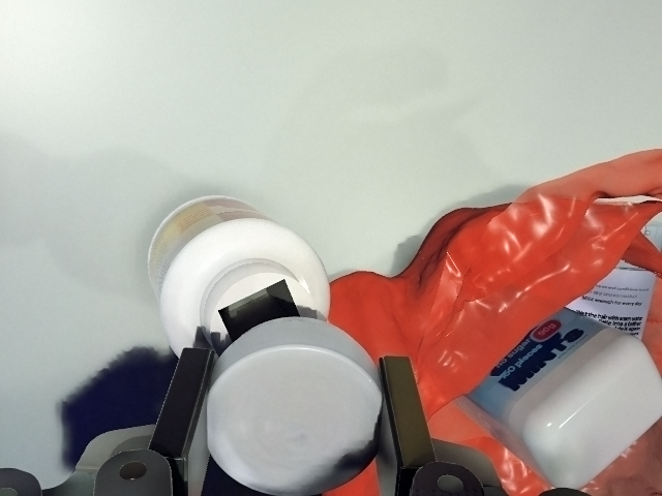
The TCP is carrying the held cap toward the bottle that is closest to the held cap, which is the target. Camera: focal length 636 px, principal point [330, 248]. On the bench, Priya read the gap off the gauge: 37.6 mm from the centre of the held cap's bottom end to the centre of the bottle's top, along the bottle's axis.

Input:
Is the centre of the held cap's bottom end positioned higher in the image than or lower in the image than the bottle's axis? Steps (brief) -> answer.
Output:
Leading end at [295, 384], bottle at [265, 325]
Gap along the axis ≈ 37.6 mm
Pushed straight on, it lands at [259, 333]
Its miss has a component of 7.1 px down in the image
Scale that way ≈ 3.27 px/mm
Offset = 7.1 / 3.27 = 2.2 mm
=> Lower
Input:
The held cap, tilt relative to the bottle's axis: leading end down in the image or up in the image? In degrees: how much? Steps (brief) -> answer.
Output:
Leading end at [295, 384]
10 mm back along its center line: [295, 410]
If it were straight, that would be at [308, 402]
The difference has a component of 7.5 px down in the image
At about 4.18 px/mm, that's 7.5 / 4.18 = 1.8 mm
Its back end leans asin(1.8 / 10) = 10° that way, so its leading end points up in the image
=> Up, 10°
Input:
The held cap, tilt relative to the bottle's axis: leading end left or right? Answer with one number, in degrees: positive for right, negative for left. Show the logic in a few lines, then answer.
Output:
Leading end at [295, 384]
10 mm back along its center line: [295, 410]
If it were straight, that would be at [308, 402]
The difference has a component of 12.4 px left
At about 4.38 px/mm, that's 12.4 / 4.38 = 2.8 mm
Its back end leans asin(2.8 / 10) = 16° that way, so its leading end points right
=> 16
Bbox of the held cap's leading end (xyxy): [218, 316, 371, 445]
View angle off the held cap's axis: 34°
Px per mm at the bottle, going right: 3.4
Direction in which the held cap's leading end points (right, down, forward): [-0.04, -0.38, 0.92]
